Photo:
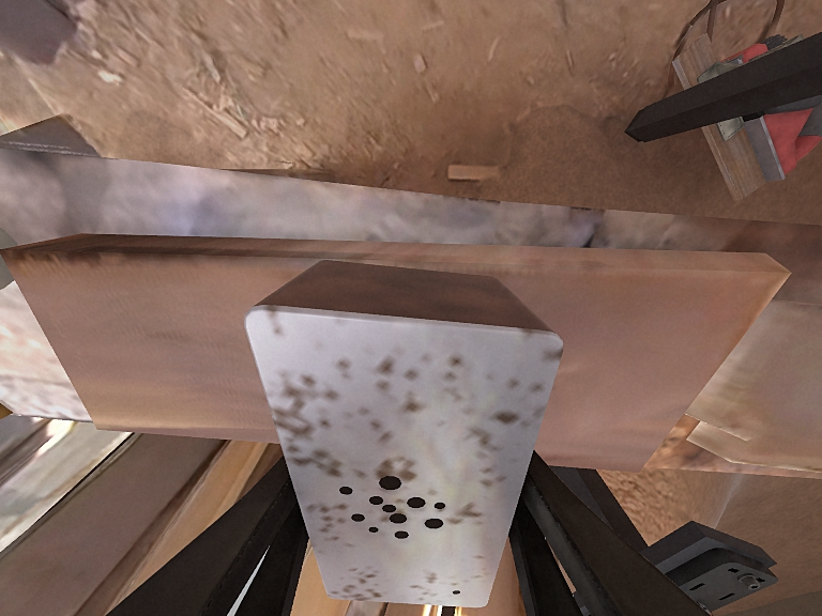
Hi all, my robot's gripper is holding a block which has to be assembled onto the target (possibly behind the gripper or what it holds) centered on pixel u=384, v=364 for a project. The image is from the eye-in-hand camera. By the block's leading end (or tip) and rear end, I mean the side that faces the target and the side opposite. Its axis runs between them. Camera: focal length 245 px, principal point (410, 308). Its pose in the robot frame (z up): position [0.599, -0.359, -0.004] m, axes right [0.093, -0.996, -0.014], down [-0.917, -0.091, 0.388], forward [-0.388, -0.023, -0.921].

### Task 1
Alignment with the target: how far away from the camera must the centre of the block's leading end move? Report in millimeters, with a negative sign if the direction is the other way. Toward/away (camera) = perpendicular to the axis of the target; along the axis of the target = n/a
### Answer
2.6
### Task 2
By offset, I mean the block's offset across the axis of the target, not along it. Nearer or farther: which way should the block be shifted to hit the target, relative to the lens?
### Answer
Farther
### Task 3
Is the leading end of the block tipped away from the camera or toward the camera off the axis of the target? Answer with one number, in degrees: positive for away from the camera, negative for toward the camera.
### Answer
-1
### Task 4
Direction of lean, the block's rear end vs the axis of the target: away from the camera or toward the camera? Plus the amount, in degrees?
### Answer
1° away
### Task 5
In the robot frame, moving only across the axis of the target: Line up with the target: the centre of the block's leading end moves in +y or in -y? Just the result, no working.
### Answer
+y
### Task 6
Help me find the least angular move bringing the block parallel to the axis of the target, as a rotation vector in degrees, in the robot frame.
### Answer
[-1, 1, 0]
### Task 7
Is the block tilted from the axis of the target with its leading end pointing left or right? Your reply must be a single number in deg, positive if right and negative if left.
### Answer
-1
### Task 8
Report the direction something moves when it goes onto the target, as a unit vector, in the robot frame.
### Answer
[0.00, 0.00, -1.00]
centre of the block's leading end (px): (409, 413)
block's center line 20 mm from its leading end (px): (409, 459)
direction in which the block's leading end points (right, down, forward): [0.00, -0.41, 0.91]
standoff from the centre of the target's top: 34.7 mm
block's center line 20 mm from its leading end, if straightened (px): (408, 459)
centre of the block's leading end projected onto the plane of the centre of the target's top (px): (411, 363)
